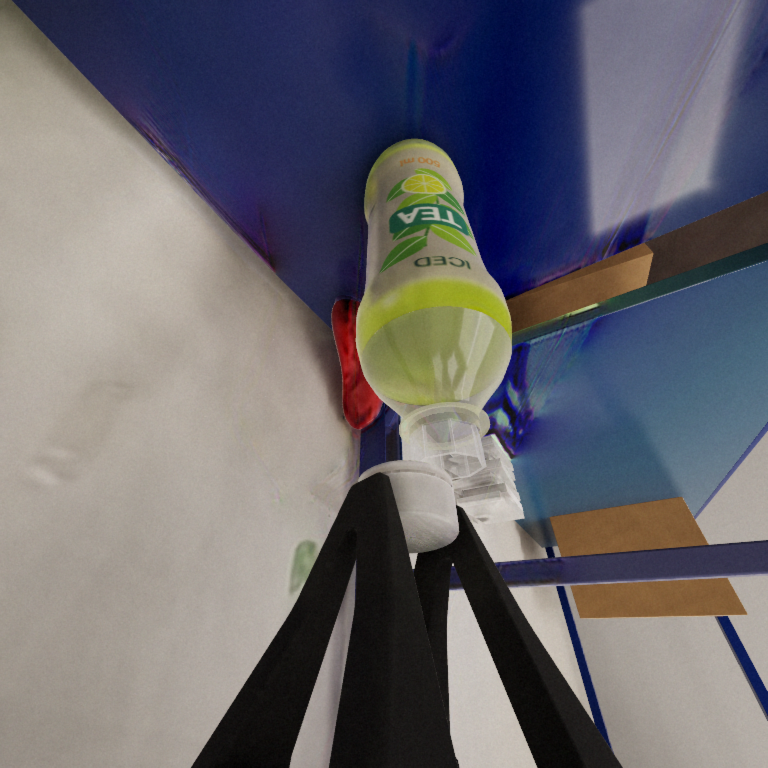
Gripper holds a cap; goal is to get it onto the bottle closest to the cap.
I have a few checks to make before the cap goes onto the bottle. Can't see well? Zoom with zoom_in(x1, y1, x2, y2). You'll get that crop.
zoom_in(240, 350, 530, 640)
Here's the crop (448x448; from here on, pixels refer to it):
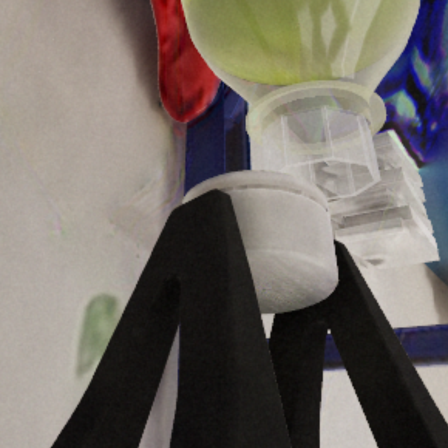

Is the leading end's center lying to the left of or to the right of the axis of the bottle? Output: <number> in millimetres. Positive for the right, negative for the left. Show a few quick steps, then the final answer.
Leading end at (254, 210), bottle at (323, 181)
Gap along the axis ≈ 5.3 mm
Pushed straight on, it lands at (252, 186)
Its miss has a component of 70.6 px to the left
Scale that way ≈ 4.66 px/mm
Offset = 70.6 / 4.66 = 15.2 mm
=> -15.2

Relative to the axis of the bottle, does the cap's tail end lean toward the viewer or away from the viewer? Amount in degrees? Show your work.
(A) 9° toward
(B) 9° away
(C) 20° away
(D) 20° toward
Leading end at (254, 210)
10 mm back along its center line: (256, 257)
If it were straight, that would be at (256, 260)
The difference has a component of 2.2 px toward the viewer
At about 1.38 px/mm, that's 2.2 / 1.38 = 1.6 mm
Its tail end leans asin(1.6 / 10) = 9° that way, so its leading end points away from the viewer
=> A
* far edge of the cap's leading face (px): (260, 243)
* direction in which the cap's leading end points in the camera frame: [0.01, -0.70, 0.72]
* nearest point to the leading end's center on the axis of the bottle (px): (326, 206)
